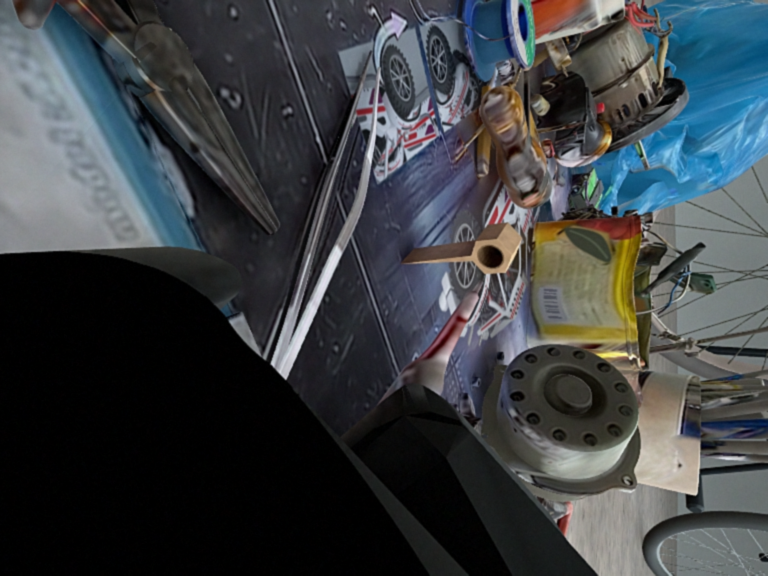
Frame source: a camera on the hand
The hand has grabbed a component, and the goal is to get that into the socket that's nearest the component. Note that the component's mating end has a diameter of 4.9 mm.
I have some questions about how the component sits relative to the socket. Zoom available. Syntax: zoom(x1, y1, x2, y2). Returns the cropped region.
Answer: zoom(420, 220, 540, 340)
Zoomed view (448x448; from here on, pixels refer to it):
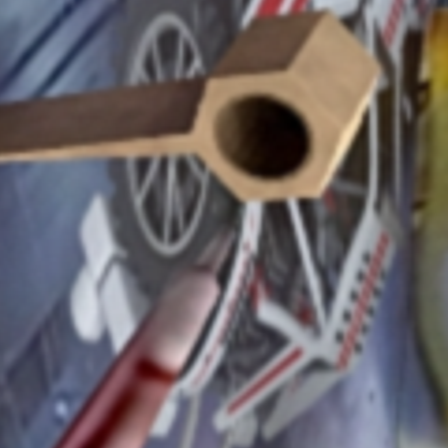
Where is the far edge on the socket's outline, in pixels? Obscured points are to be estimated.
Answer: (242, 171)
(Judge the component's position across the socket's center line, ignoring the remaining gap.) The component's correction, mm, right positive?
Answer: -2.2 mm
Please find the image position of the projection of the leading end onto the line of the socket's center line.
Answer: (203, 231)
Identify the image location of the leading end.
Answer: (229, 229)
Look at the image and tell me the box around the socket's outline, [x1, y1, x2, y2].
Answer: [219, 96, 308, 178]
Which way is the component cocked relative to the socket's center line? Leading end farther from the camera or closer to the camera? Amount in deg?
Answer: 0°
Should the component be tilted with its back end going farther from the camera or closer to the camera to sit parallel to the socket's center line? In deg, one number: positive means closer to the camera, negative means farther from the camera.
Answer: 0
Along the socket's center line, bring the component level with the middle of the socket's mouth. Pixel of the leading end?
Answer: (288, 135)
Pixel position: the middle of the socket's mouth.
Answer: (263, 138)
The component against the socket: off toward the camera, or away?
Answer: toward the camera
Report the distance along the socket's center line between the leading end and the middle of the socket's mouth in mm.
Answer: 20.9 mm
